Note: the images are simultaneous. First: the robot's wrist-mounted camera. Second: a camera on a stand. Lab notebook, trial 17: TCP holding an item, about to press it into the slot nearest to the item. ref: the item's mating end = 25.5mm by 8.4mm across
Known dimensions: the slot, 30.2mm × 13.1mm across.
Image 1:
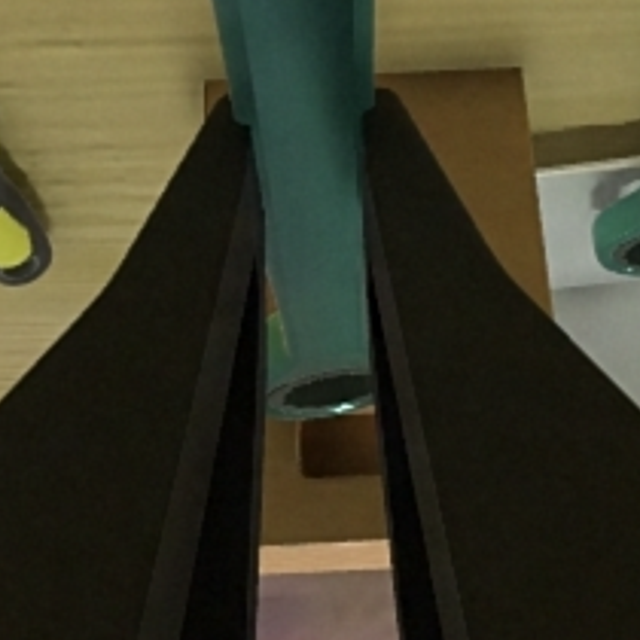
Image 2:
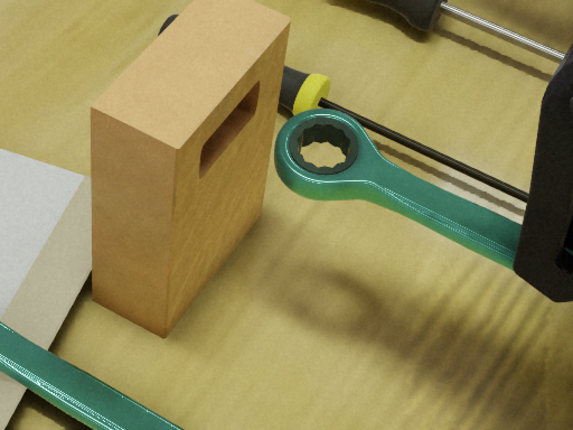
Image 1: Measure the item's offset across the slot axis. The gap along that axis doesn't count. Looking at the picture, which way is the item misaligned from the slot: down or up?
Up
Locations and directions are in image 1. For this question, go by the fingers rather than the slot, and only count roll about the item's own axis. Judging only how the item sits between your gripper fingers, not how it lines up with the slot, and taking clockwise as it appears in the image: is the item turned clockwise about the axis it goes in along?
No
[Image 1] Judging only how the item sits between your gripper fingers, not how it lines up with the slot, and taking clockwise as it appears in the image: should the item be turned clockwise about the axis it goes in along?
Yes
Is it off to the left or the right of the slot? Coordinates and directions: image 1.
left
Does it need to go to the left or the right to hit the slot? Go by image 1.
right
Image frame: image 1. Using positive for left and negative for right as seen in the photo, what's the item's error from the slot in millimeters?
+9.8 mm
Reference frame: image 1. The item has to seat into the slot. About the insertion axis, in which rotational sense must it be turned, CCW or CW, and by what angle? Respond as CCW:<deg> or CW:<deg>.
CW:7.7
